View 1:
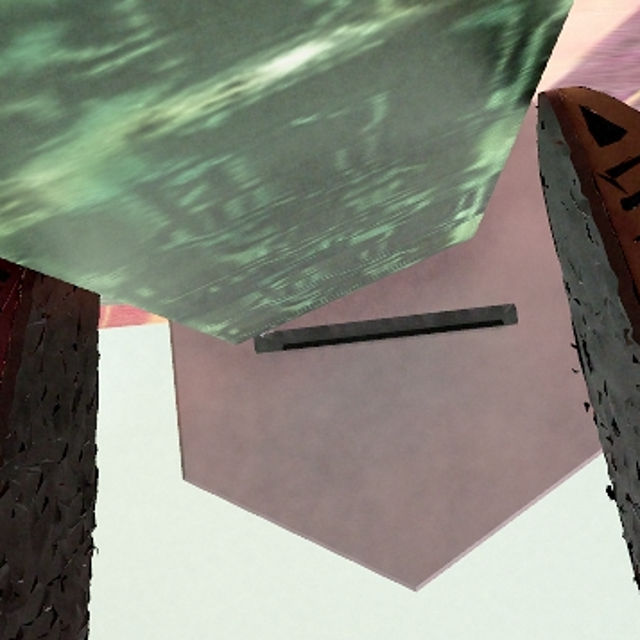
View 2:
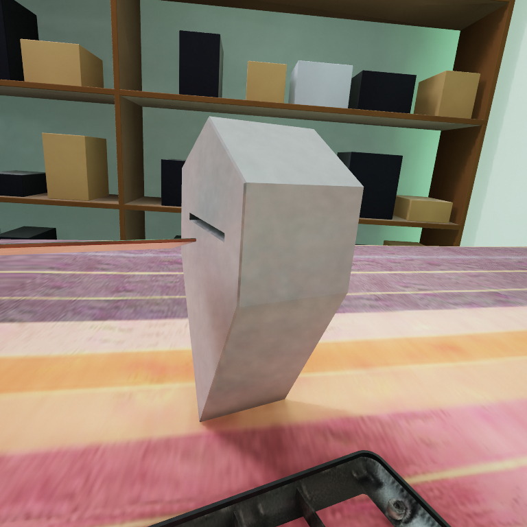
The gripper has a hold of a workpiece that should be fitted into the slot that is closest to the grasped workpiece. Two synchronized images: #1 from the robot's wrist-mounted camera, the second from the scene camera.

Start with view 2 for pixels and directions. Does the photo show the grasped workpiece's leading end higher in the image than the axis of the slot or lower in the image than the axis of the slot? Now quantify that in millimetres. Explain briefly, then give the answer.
Leading end at (182, 243), slot at (204, 225)
Gap along the axis ≈ 10.0 mm
Pushed straight in, it lands at (207, 242)
Its miss has a component of 17.1 px down in the image
Scale that way ≈ 2.54 px/mm
Offset = 17.1 / 2.54 = 6.7 mm
Answer: lower, 6.7 mm
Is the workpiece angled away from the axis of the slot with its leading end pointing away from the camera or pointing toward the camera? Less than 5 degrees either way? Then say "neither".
neither
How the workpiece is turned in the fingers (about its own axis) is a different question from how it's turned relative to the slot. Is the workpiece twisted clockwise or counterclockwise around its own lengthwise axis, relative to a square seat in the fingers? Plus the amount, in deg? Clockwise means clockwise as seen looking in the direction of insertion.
counterclockwise, 18 degrees
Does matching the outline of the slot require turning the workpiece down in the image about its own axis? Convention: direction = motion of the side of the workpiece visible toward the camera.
yes
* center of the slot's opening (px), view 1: (383, 328)
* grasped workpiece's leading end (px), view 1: (353, 287)
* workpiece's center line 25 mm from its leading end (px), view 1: (345, 268)
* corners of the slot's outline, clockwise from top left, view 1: (252, 333), (515, 303), (518, 324), (255, 353)
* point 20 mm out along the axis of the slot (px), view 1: (377, 320)
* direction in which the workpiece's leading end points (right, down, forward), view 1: [0.12, 0.18, 0.98]
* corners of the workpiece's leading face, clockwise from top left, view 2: (171, 245), (196, 237), (196, 241), (171, 248)
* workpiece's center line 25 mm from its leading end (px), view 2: (111, 246)
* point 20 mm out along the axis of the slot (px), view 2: (153, 226)
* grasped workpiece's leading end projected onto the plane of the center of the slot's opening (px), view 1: (357, 293)
